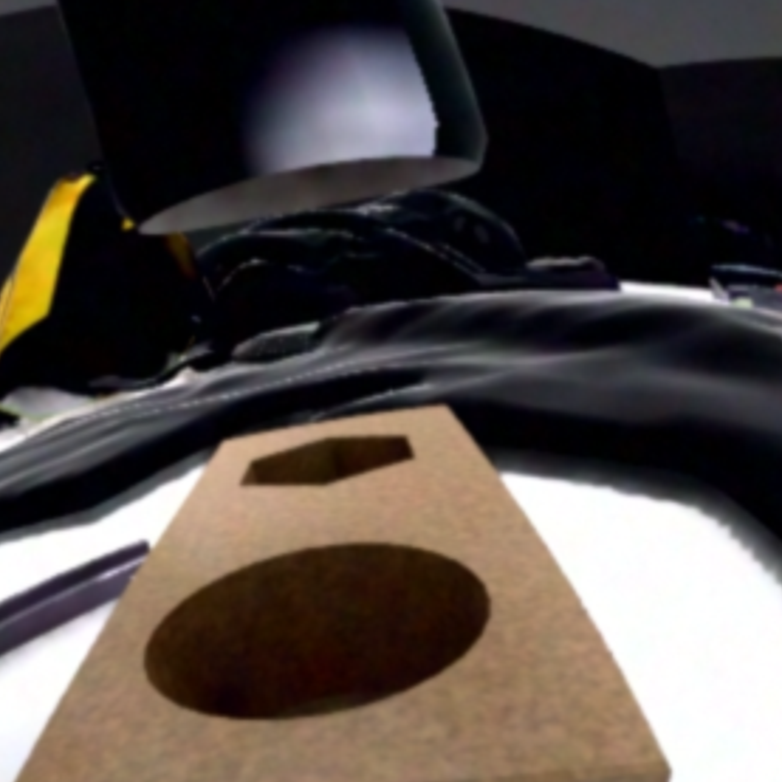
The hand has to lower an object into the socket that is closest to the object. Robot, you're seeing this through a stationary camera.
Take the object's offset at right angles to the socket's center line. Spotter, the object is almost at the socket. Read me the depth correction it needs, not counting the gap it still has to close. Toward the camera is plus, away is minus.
+9 mm
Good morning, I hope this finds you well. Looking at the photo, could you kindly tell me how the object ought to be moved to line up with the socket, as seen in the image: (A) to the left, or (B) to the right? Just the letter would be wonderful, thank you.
A
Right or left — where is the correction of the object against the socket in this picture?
Left
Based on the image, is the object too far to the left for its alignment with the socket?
No
